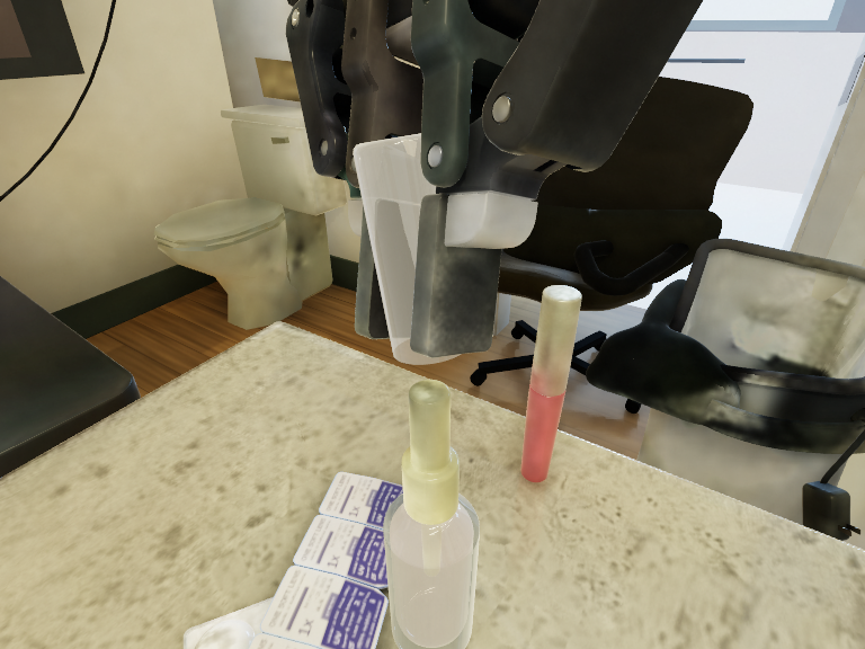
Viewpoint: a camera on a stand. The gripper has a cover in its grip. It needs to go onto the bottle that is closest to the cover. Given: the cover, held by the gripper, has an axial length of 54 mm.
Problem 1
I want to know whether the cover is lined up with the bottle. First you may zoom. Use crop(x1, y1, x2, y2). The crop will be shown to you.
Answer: crop(340, 190, 590, 440)
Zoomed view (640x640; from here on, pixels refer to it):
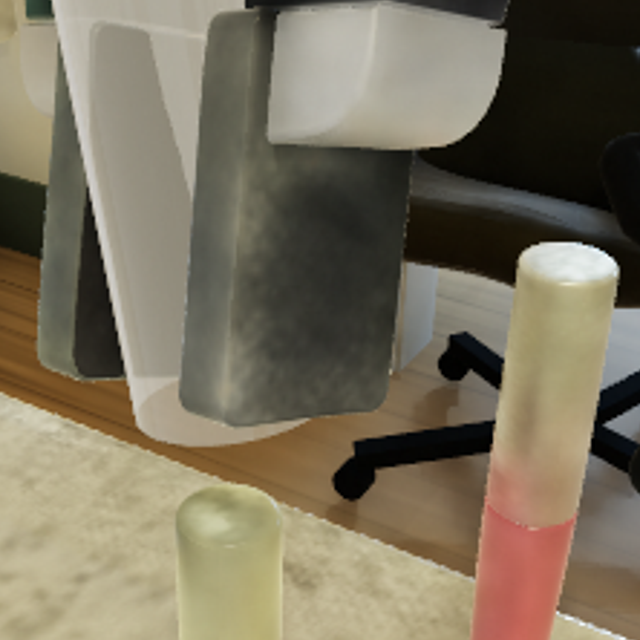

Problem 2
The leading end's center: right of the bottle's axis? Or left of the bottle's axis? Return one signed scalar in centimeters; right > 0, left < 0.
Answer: 0.1

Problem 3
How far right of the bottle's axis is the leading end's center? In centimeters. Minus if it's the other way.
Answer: 0.1

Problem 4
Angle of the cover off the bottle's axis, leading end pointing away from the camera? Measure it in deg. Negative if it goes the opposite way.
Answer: -10

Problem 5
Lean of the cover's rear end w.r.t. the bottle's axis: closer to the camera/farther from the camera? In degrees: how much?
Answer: farther, 10 deg

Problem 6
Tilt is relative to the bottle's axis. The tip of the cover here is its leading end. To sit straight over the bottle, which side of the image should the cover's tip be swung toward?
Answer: Left

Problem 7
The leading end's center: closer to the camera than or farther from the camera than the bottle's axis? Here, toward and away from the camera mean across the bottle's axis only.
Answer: farther

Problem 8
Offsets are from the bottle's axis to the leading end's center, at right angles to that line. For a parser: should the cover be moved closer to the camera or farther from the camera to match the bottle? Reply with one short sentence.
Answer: It should be moved closer to the camera.
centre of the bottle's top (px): [228, 512]
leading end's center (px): [234, 401]
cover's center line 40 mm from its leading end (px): [169, 22]
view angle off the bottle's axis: 51 deg
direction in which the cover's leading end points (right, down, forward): [0.15, 0.92, 0.35]
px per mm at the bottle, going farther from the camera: 5.7

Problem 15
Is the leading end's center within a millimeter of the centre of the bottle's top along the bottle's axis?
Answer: no
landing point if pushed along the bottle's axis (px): [234, 500]
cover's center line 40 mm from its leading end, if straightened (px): [232, 33]
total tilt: 13 deg
